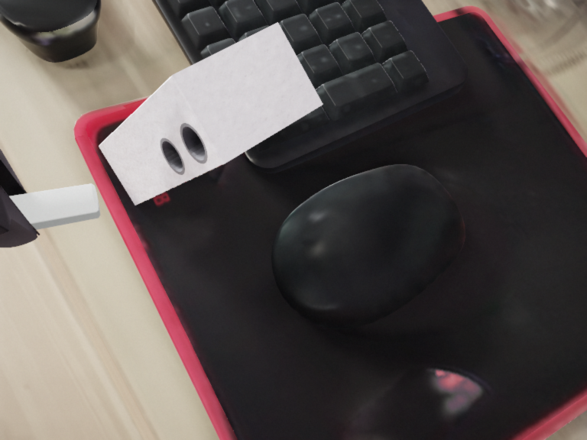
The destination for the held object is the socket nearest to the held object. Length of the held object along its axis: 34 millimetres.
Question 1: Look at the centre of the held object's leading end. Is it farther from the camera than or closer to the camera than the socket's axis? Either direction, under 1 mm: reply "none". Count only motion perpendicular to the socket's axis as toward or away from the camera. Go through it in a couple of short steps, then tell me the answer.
Leading end at x=99, y=200, socket at x=193, y=143
Gap along the axis ≈ 32.9 mm
Pushed straight in, it lands at x=194, y=145
Its miss has a component of 0.2 px farther from the camera
Scale that way ≈ 1.31 px/mm
Offset = 0.2 / 1.31 = 0.2 mm
So: none

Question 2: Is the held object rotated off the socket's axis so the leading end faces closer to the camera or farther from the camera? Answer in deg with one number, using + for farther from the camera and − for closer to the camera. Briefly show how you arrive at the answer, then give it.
If it were straight, the held object would be seen about 76° from end-on
It's seen about 85° from end-on
Its tail end leans 85 - 76 = 9° farther from the camera, so its leading end points closer to the camera
So: -9

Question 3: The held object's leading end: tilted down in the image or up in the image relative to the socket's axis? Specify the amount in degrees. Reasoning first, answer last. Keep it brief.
Leading end at x=99, y=200
10 mm back along its center line: x=62, y=206
If it were straight, that would be at x=67, y=218
The difference has a component of 13.1 px up in the image
At about 3.75 px/mm, that's 13.1 / 3.75 = 3.5 mm
Its tail end leans asin(3.5 / 10) = 20° that way, so its leading end points down in the image
So: down, 20°

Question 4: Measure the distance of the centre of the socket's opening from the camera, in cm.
20.1 cm

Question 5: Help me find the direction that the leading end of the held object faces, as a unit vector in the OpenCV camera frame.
[0.92, -0.19, 0.35]

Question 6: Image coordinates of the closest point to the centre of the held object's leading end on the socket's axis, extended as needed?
x=98, y=197
